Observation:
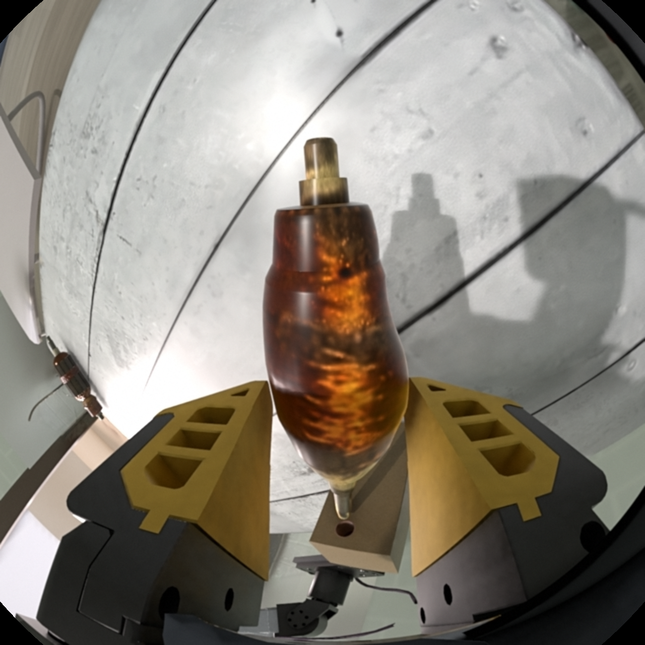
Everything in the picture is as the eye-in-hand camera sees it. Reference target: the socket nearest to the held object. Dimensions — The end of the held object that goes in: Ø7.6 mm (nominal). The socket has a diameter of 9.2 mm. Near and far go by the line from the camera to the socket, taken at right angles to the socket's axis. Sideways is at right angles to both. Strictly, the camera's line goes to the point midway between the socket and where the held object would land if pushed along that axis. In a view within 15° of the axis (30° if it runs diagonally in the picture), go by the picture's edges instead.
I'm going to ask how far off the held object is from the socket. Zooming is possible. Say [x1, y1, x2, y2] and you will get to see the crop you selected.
[290, 460, 390, 560]
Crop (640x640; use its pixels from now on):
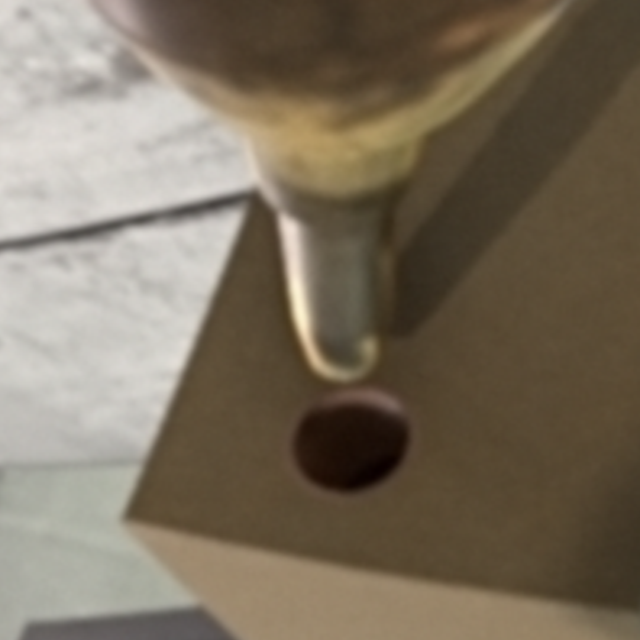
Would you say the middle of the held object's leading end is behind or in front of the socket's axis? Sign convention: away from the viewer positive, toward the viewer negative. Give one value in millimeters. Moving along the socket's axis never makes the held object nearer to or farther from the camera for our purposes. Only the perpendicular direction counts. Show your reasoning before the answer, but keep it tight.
Leading end at [346, 353], socket at [350, 440]
Gap along the axis ≈ 1.3 mm
Pushed straight in, it lands at [350, 360]
Its miss has a component of 70.8 px away from the viewer
Scale that way ≈ 10.87 px/mm
Offset = 70.8 / 10.87 = 6.5 mm
Final answer: 6.5
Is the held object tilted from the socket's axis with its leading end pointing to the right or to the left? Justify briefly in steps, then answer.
Leading end at [346, 353]
30 mm back along its center line: [330, 157]
If it were straight, that would be at [236, 169]
The difference has a component of 86.1 px to the right
At about 15.1 px/mm, that's 86.1 / 15.1 = 5.7 mm
Its back end leans asin(5.7 / 30) = 11° that way, so its leading end points to the left
Final answer: Left
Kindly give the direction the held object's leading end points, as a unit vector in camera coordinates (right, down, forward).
[0.09, 0.90, 0.43]
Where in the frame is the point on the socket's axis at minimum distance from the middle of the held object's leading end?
[346, 434]
